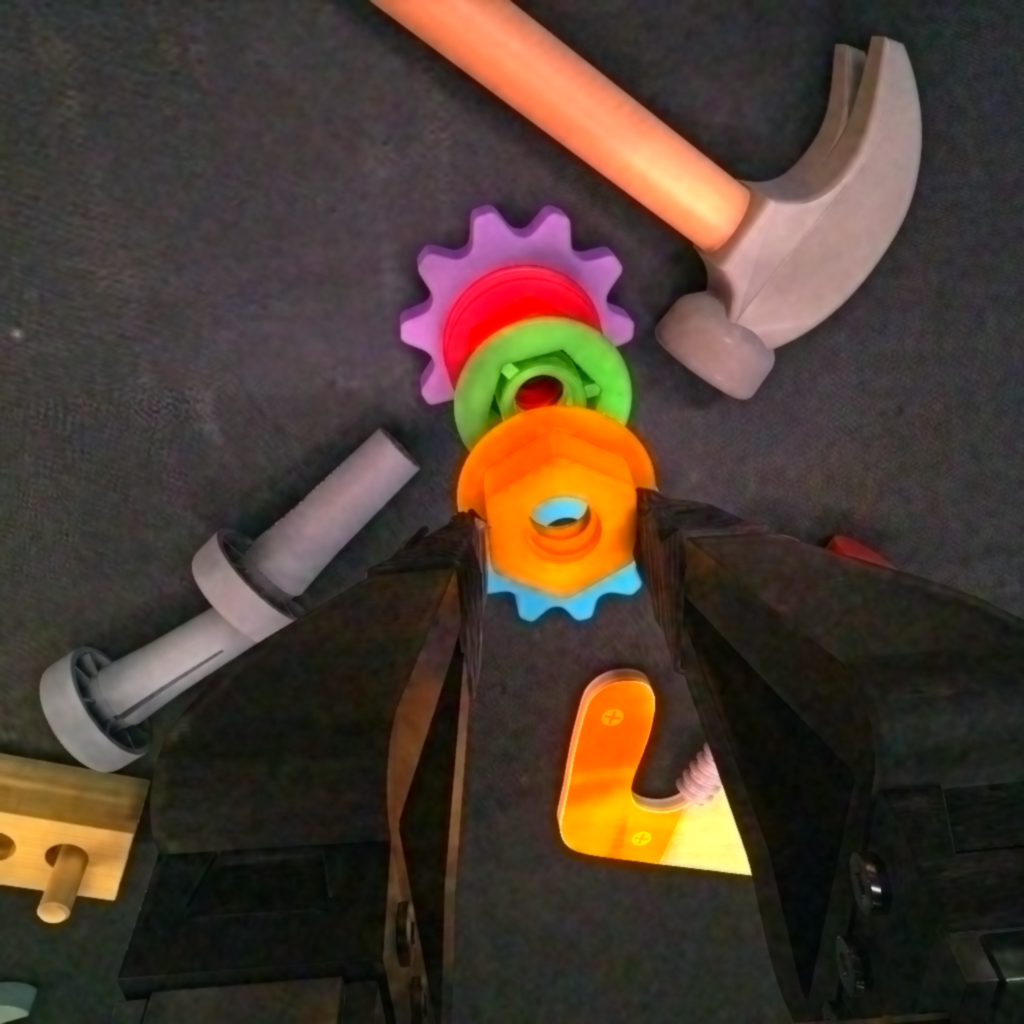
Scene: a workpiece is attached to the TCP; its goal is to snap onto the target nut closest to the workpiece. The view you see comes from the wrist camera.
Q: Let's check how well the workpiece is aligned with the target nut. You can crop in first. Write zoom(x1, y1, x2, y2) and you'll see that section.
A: zoom(340, 210, 740, 610)
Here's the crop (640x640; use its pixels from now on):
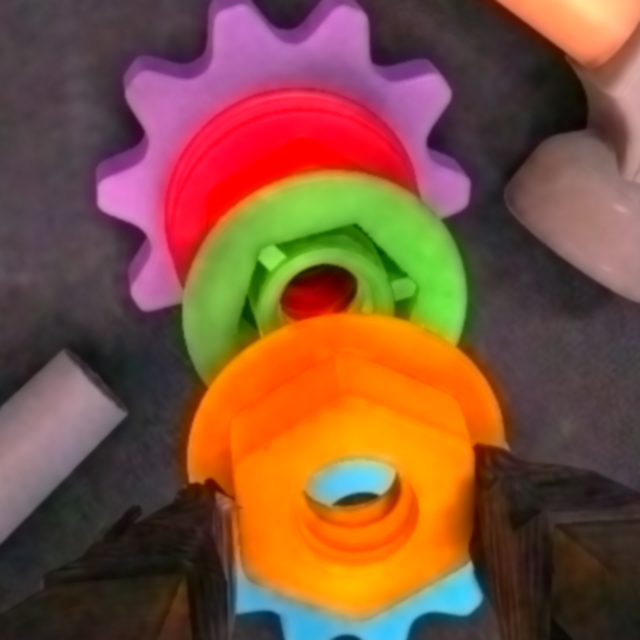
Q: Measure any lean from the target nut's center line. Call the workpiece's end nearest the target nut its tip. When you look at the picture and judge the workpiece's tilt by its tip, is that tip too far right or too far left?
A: The tip is too far right.
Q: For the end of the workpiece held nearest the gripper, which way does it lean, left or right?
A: left
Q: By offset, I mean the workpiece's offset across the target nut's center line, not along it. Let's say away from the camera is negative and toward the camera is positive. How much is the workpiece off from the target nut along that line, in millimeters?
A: -6 mm
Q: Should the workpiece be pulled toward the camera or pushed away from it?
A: pulled
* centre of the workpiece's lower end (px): (345, 454)
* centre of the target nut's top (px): (327, 313)
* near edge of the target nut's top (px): (281, 181)
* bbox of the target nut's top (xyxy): [183, 173, 469, 441]
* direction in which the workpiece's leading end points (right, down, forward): [-0.04, -0.52, 0.86]
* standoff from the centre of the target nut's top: 22 mm
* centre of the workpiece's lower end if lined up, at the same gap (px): (358, 395)
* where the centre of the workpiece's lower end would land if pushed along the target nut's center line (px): (316, 368)
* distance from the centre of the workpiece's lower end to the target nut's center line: 7 mm
